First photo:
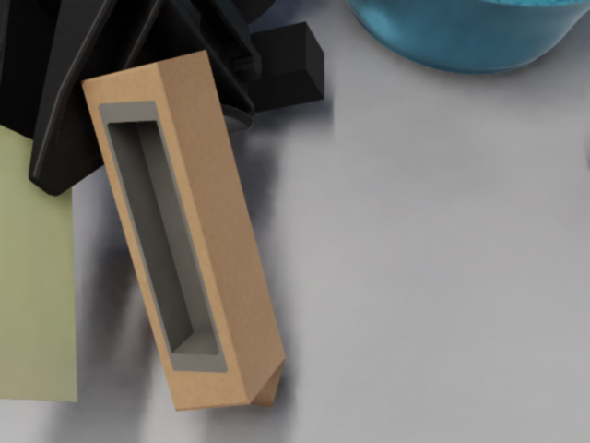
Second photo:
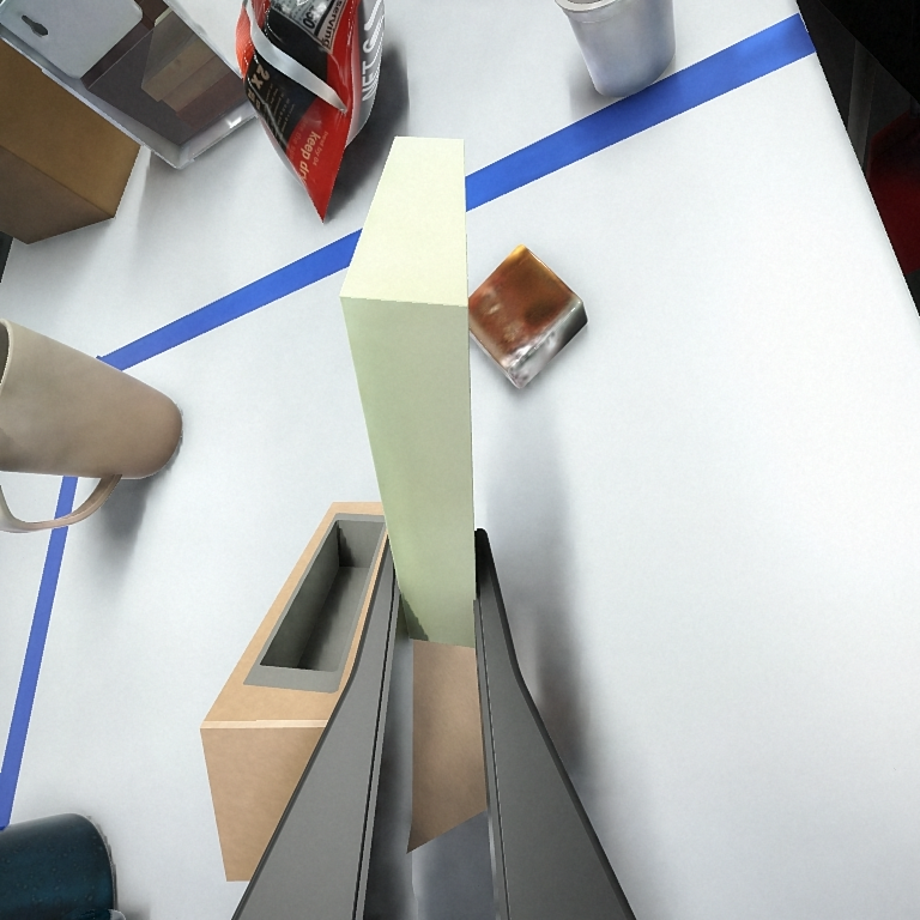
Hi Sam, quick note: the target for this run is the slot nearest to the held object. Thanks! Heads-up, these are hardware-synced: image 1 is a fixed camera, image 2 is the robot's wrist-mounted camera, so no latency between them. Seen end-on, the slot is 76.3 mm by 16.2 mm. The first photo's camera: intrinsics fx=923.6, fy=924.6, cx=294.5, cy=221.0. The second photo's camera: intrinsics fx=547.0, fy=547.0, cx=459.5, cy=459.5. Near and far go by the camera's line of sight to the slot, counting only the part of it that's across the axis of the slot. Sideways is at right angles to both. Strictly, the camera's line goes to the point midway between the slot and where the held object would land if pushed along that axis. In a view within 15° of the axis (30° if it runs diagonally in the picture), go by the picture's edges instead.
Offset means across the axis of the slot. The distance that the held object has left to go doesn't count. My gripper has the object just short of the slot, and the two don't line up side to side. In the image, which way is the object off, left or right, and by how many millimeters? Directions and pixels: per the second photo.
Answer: Right, 29.0 mm

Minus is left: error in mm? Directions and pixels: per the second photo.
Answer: 29.0 mm

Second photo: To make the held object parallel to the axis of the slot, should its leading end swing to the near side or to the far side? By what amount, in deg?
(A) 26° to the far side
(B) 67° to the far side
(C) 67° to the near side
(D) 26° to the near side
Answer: D

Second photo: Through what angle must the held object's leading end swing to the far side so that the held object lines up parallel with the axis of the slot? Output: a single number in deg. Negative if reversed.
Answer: -26

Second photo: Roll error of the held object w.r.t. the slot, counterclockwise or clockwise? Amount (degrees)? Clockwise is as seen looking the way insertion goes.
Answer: 0°
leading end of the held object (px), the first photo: (54, 275)
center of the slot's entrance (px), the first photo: (164, 241)
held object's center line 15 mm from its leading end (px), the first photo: (21, 269)
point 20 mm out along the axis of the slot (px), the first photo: (134, 261)
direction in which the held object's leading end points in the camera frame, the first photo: [0.38, 0.17, 0.91]
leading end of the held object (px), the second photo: (446, 513)
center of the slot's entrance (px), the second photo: (336, 576)
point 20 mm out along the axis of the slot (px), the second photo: (331, 506)
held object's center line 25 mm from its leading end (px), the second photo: (444, 440)
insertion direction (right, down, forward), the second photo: [0.00, 0.96, 0.29]
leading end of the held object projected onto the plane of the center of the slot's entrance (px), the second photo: (446, 574)
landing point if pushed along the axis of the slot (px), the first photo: (83, 258)

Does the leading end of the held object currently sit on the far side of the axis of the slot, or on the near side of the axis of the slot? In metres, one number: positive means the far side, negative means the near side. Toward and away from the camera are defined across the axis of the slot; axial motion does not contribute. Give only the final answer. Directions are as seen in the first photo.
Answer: +0.0278

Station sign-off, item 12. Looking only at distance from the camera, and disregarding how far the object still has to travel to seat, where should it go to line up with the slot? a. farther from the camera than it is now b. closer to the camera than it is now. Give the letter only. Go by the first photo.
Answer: b
